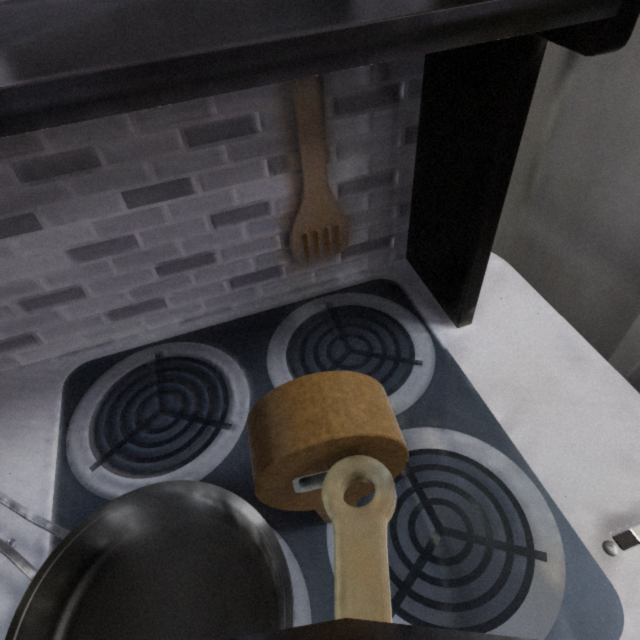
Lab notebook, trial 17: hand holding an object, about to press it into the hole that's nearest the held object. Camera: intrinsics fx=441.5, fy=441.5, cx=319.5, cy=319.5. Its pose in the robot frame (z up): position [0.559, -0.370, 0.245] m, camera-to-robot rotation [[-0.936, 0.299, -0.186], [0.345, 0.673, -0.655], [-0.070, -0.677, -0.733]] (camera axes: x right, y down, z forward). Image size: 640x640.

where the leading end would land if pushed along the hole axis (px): [355, 449]
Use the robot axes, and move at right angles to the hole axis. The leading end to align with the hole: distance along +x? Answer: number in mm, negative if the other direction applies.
10
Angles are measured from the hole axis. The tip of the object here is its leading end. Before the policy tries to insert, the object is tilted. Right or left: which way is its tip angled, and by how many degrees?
Right, 14 degrees
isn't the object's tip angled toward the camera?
no
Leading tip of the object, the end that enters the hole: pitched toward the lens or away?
Away
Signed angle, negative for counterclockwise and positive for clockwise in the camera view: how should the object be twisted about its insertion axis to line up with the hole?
7°
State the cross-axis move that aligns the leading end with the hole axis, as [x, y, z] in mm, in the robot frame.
[9.9, -1.3, -21.1]
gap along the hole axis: 4 mm
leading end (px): [358, 459]
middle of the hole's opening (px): [333, 477]
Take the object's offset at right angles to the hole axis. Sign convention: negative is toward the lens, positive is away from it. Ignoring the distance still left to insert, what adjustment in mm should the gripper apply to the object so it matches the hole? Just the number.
20
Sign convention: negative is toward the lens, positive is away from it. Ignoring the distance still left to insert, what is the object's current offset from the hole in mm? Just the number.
-20
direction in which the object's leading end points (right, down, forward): [0.03, -0.72, 0.69]
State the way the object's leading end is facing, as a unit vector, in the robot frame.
[-0.37, -0.93, -0.02]
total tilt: 14°
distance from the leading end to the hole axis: 23 mm
